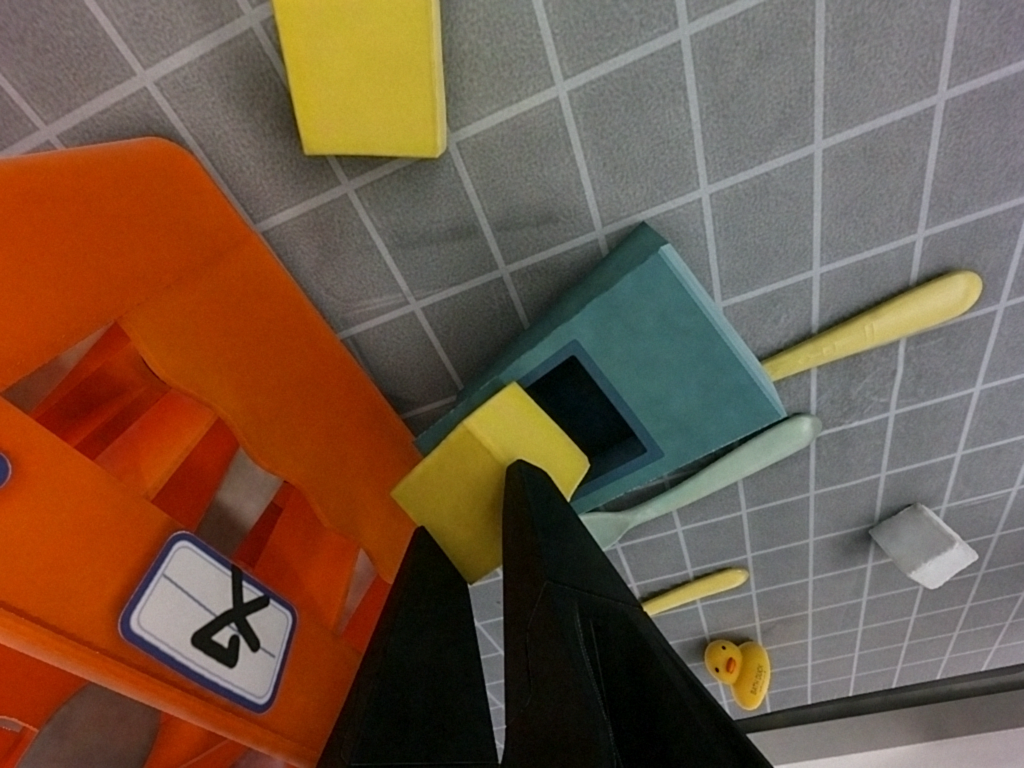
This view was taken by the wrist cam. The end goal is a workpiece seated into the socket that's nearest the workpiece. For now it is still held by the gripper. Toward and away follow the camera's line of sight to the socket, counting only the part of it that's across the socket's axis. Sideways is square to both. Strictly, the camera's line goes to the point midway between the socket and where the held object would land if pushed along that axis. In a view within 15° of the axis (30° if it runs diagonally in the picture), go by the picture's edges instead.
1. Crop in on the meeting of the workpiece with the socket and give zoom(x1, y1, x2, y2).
zoom(330, 230, 780, 680)
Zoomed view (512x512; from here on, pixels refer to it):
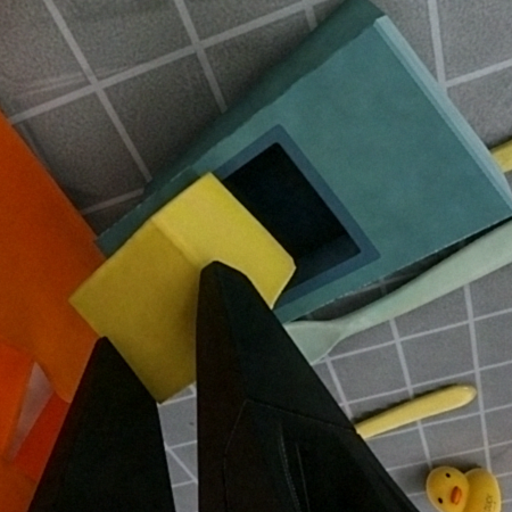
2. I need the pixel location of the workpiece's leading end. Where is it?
x=212, y=251
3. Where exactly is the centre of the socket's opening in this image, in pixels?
x=266, y=229
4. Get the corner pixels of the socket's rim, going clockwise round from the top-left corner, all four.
x=182, y=209, x=277, y=139, x=362, y=252, x=256, y=307
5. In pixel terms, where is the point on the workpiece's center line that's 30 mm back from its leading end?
x=165, y=310
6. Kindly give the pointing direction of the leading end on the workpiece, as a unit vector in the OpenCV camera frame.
[0.37, -0.32, 0.87]
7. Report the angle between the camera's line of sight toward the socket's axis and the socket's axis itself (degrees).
30°
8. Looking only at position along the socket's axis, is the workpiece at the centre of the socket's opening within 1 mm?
No
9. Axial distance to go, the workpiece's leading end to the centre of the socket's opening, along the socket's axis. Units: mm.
4.0 mm
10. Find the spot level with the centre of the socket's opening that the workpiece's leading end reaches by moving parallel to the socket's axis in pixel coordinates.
x=217, y=245
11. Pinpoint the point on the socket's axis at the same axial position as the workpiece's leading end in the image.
x=262, y=235
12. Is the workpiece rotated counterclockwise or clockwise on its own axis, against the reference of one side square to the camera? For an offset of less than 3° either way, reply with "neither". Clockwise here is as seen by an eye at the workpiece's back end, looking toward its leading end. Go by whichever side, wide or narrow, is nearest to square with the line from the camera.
Clockwise
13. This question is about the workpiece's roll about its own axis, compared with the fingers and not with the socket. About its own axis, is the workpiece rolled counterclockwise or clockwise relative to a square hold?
Counterclockwise
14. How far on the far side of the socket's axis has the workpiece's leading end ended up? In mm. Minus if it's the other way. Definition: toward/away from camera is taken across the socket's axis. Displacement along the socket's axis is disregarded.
14.1
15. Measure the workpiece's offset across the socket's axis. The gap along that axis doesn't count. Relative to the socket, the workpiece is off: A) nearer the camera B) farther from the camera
B
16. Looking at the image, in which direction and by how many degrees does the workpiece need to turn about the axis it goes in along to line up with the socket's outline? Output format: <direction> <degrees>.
clockwise 6
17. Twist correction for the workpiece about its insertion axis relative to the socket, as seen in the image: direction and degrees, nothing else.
clockwise 6°
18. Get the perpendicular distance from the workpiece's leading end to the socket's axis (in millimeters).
16.3 mm
